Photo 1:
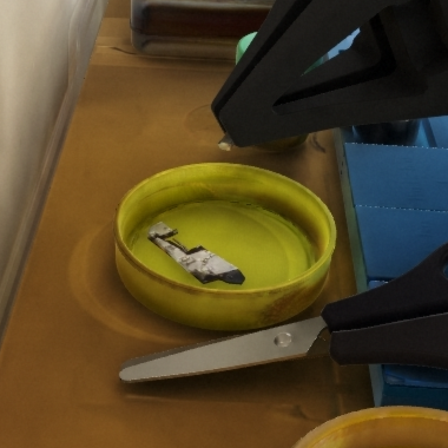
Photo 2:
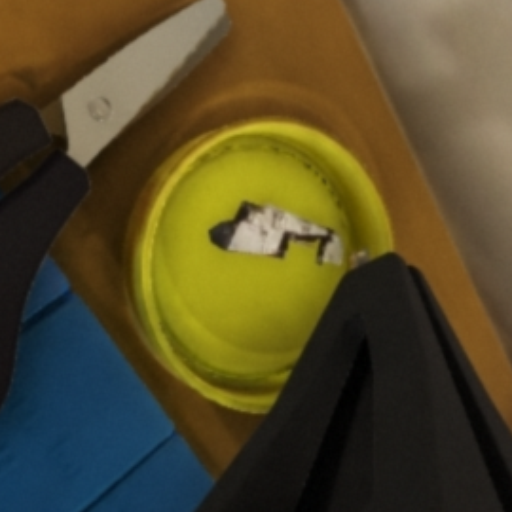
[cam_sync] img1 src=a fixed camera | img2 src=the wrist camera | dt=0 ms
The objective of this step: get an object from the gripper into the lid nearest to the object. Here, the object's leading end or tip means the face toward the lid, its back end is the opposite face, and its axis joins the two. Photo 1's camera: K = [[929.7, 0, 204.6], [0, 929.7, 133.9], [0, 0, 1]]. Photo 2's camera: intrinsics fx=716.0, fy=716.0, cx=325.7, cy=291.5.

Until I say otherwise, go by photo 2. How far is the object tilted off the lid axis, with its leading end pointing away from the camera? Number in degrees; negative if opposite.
0
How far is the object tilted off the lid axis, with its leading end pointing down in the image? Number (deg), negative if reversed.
-1
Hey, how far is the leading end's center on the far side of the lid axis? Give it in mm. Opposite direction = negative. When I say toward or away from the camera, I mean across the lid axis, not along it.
-0.5
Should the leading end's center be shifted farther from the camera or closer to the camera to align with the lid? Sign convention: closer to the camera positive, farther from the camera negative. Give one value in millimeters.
-0.5
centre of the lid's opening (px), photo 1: (224, 221)
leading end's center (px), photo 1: (227, 145)
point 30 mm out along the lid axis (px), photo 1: (229, 143)
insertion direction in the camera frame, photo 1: [-0.04, 0.86, 0.50]
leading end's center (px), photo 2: (357, 269)
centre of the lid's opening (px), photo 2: (284, 267)
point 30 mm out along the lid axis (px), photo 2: (358, 275)
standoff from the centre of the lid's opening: 30.1 mm
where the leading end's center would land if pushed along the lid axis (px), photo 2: (283, 261)
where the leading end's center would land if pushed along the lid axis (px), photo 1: (222, 223)
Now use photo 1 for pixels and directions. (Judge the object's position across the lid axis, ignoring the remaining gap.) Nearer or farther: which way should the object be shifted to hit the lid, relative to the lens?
Farther
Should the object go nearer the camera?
No
